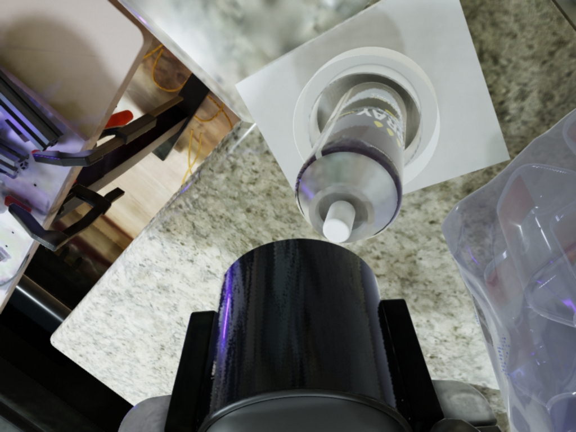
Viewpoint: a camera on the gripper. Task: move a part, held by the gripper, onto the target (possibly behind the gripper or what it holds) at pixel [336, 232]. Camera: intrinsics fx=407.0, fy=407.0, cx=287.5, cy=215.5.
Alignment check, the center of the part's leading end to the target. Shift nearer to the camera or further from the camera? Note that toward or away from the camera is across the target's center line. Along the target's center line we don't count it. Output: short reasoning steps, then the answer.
Leading end at (298, 299), target at (336, 232)
Gap along the axis ≈ 46.2 mm
Pushed straight on, it lands at (324, 226)
Its miss has a component of 2.2 px nearer to the camera
Scale that way ≈ 1.97 px/mm
Offset = 2.2 / 1.97 = 1.1 mm
Answer: further
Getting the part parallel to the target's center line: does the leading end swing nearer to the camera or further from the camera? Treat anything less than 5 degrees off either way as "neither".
neither
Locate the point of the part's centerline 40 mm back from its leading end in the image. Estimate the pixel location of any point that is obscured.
(303, 421)
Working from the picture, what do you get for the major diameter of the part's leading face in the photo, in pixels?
160 px
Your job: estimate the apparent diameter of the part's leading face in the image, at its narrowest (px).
111 px
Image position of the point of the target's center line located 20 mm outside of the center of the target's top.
(327, 260)
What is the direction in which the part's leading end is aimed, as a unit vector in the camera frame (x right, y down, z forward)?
[0.00, -0.59, 0.81]
